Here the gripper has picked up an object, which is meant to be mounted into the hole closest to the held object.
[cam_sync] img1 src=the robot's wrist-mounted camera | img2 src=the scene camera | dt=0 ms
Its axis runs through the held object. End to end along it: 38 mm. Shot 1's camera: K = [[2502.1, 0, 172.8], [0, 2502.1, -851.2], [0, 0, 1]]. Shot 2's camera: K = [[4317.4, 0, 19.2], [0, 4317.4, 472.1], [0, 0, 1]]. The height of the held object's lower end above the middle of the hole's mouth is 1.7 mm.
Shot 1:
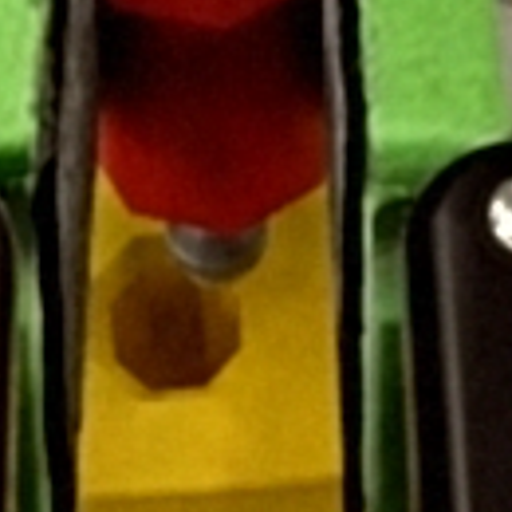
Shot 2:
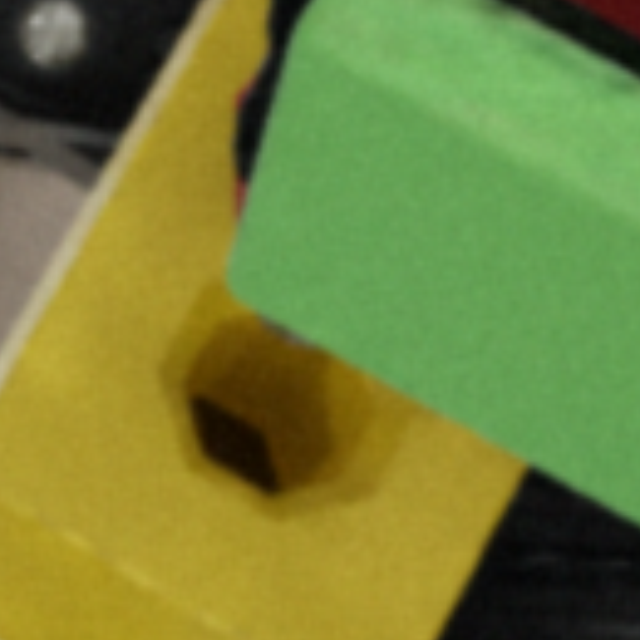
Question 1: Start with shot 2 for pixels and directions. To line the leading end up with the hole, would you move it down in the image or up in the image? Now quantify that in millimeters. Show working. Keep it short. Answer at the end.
Leading end at (289,303), hole at (286,391)
Gap along the axis ≈ 1.7 mm
Pushed straight in, it lands at (280,313)
Its miss has a component of 77.4 px up in the image
Scale that way ≈ 19.99 px/mm
Offset = 77.4 / 19.99 = 3.9 mm
Answer: Down, 3.9 mm
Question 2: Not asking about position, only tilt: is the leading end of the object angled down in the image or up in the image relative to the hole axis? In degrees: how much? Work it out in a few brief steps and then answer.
Leading end at (289,303)
10 mm back along its center line: (355,239)
If it were straight, that would be at (349,239)
The difference has a component of 0.8 px up in the image
At about 20.92 px/mm, that's 0.8 / 20.92 = 0.0 mm
Its rear end leans asin(0.0 / 10) = 0° that way
Answer: 0 degrees
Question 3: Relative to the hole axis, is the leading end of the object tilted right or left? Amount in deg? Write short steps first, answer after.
Leading end at (289,303)
10 mm back along its center line: (355,239)
If it were straight, that would be at (349,239)
The difference has a component of 5.7 px right
At about 21.16 px/mm, that's 5.7 / 21.16 = 0.3 mm
Its rear end leans asin(0.3 / 10) = 2° that way, so its leading end points left
Answer: Left, 2 degrees
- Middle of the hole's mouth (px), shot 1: (174,313)
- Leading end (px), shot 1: (219,267)
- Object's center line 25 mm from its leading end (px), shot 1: (209,42)
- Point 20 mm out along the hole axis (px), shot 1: (157,134)
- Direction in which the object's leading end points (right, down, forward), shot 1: [0.04, 0.82, 0.58]
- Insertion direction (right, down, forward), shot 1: [0.05, 0.83, 0.56]
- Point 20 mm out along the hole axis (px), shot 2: (412,267)
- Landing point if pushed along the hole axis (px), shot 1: (220,281)
